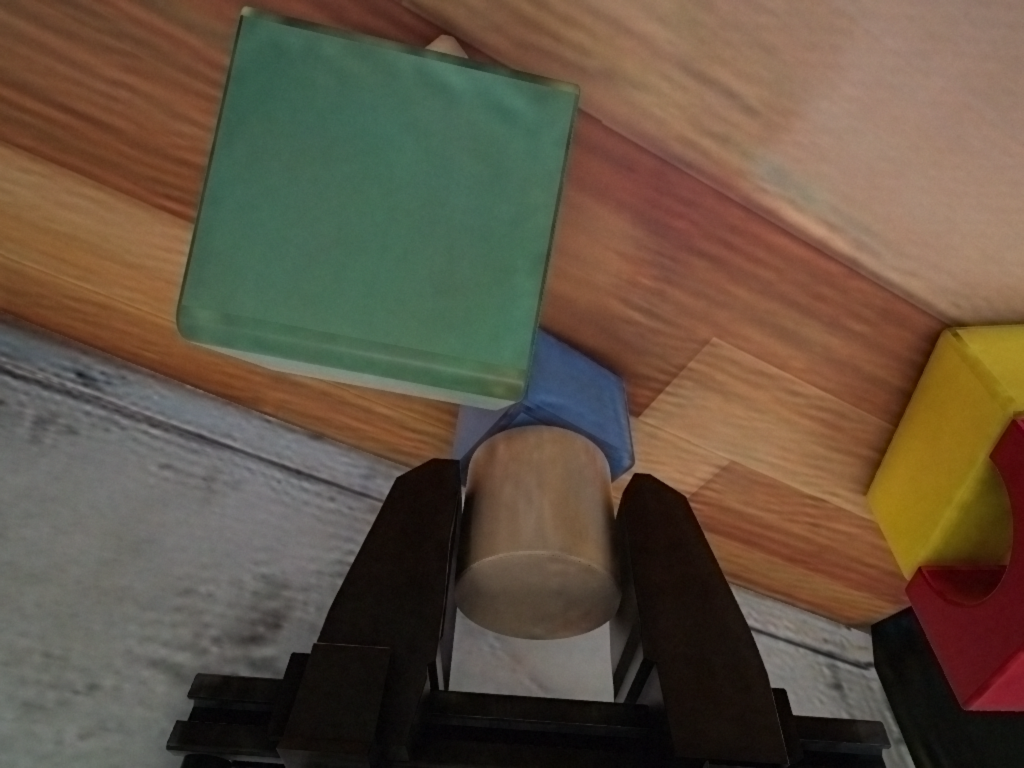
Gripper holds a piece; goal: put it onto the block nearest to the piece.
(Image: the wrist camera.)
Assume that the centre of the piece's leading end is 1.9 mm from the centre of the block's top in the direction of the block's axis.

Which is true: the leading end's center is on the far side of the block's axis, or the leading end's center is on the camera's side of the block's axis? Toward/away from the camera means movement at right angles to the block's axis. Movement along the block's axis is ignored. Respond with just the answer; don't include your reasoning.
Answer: camera's side
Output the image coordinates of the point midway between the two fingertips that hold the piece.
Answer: [539, 496]
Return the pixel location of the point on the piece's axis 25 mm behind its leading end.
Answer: [536, 581]
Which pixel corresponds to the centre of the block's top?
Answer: [539, 473]
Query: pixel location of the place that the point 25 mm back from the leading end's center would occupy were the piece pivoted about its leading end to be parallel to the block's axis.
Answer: [536, 581]
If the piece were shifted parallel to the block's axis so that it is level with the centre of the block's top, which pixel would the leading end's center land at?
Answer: [539, 466]
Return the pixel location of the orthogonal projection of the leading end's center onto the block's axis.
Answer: [539, 480]
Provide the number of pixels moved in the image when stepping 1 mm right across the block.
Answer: 4.7
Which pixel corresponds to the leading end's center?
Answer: [538, 473]
